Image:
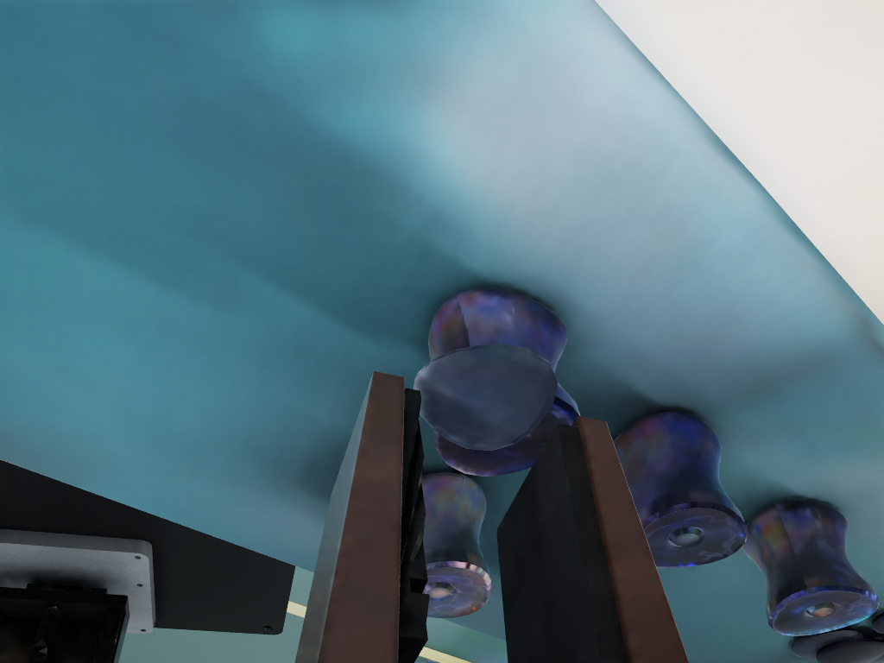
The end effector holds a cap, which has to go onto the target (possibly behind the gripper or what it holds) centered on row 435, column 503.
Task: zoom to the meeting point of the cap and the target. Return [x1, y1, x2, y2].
[260, 150, 660, 550]
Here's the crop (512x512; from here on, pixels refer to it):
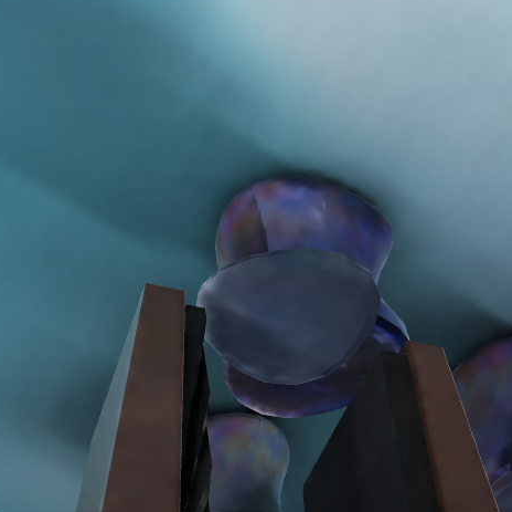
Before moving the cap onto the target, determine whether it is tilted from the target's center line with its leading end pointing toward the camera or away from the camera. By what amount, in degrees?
Away, 7 deg
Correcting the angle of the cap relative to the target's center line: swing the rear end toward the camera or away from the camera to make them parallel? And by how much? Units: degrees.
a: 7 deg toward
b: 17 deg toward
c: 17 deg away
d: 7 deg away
d
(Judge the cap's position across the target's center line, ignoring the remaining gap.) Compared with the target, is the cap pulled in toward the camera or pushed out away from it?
Pulled in
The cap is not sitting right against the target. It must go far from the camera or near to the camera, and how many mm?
Far from the camera, by 12.7 mm.
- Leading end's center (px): (287, 312)
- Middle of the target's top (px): (311, 365)
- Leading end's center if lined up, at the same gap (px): (312, 378)
